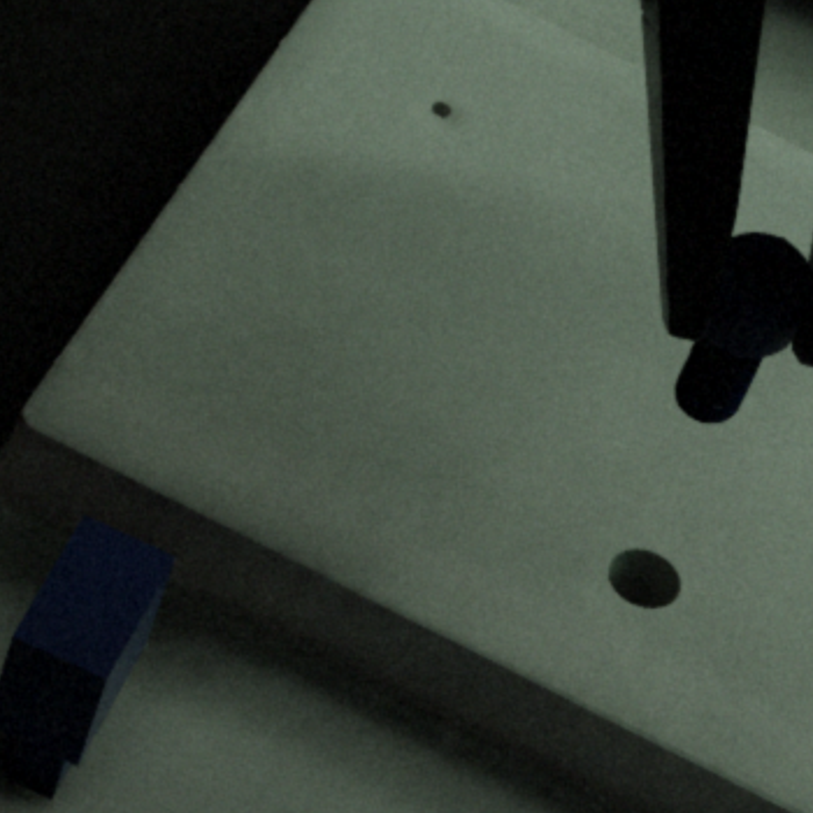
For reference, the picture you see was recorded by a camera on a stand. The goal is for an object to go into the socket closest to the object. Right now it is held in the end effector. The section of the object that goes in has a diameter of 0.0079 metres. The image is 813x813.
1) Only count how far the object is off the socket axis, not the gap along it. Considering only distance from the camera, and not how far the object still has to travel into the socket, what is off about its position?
It is too close to the camera

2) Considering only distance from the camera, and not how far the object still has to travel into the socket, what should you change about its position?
Move it farther from the camera

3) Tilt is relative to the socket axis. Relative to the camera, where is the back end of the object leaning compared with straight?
Toward the camera

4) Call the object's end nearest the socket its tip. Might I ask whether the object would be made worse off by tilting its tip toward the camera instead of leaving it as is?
No

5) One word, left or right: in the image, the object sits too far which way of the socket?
left
